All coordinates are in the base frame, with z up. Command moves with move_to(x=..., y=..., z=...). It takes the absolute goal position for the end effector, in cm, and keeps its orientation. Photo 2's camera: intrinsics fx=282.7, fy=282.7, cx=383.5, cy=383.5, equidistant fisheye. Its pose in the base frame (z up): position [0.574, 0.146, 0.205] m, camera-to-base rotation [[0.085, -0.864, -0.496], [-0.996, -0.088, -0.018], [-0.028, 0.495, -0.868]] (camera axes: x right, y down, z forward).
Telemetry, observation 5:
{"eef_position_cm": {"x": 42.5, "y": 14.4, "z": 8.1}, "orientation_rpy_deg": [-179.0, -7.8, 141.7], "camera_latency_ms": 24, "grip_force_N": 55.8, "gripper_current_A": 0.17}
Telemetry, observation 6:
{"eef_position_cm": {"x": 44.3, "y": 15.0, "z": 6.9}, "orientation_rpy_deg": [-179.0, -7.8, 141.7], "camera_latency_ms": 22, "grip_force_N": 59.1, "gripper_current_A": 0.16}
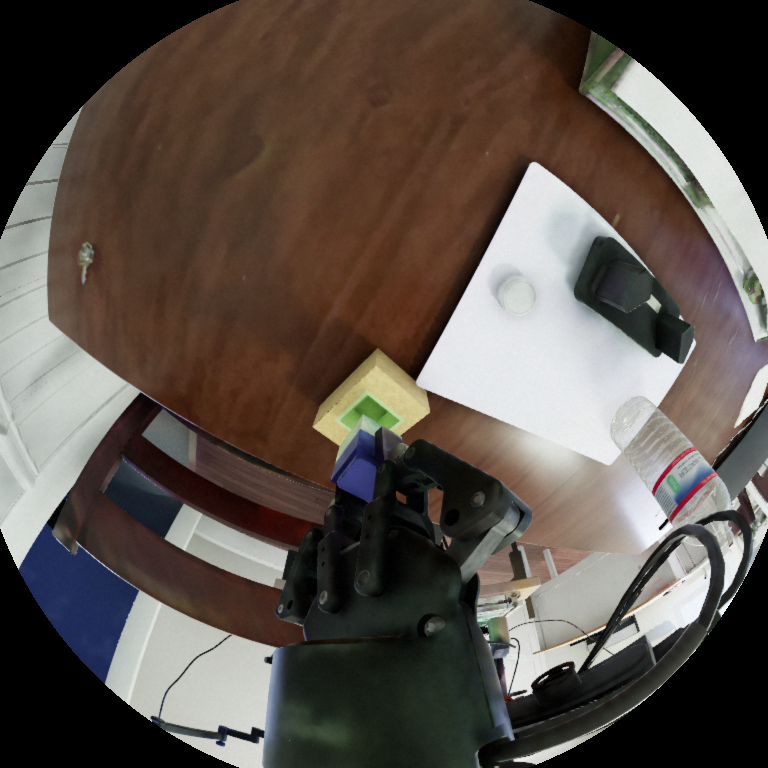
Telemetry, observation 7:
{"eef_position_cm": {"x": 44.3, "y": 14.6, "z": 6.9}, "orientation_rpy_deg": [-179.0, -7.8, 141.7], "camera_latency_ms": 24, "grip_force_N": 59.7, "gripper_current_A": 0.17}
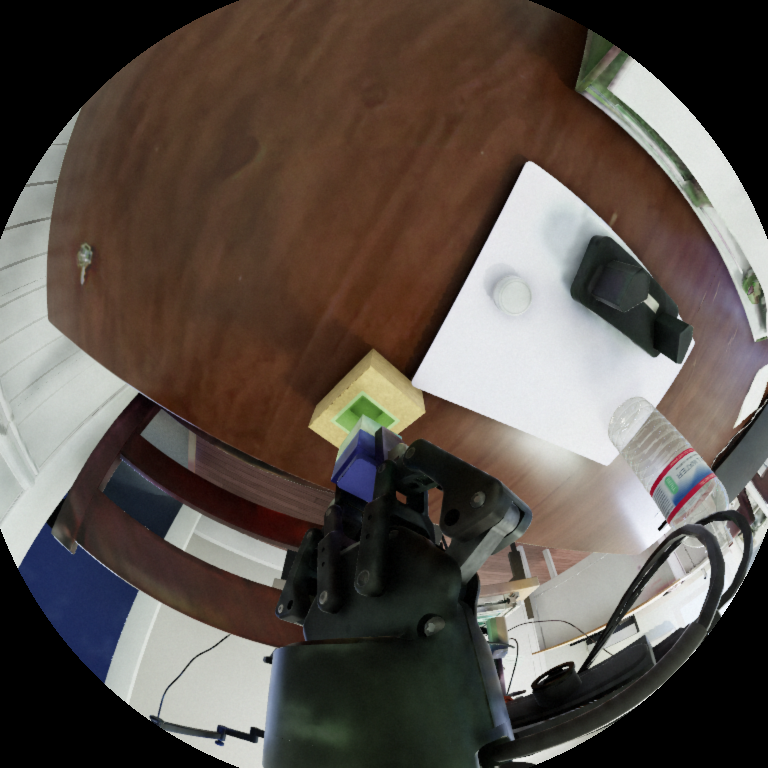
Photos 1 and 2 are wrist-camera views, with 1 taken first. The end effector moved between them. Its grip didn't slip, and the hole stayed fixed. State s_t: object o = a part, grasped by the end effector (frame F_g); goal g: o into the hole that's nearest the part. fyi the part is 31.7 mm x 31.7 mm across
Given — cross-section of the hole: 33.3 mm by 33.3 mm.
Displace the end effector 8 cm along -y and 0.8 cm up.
move_to(x=44.3, y=6.6, z=7.7)

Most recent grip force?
59.7 N

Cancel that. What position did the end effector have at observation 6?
{"x": 44.3, "y": 15.0, "z": 6.9}
